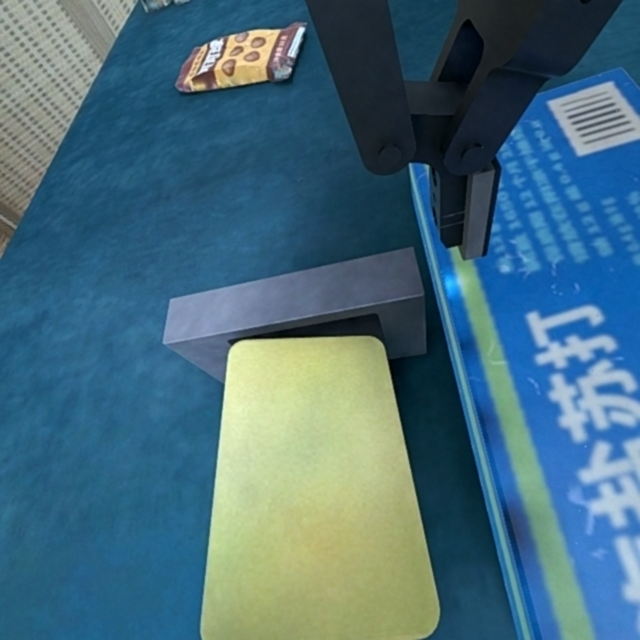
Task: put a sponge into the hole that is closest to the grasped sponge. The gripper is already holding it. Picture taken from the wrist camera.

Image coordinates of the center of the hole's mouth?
(307, 340)

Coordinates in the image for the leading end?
(306, 351)

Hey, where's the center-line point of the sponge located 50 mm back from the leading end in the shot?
(312, 451)

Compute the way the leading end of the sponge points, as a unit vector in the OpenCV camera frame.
[-0.07, -0.79, 0.61]

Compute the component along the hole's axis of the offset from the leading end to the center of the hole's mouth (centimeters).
0.64 cm

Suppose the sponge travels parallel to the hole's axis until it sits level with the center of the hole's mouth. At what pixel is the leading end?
(306, 340)

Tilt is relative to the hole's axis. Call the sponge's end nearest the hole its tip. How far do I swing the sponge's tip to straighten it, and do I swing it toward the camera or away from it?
8°, toward the camera

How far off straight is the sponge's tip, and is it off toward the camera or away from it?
8°, away from the camera

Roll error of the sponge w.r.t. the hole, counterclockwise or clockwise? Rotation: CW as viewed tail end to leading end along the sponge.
clockwise

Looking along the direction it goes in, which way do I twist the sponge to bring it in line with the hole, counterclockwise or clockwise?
Twist it 18° counterclockwise.

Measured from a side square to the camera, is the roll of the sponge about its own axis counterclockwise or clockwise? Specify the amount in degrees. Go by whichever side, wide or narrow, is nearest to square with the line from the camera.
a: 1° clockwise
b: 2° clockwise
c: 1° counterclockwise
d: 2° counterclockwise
b

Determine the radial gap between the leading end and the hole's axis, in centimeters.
0.07 cm
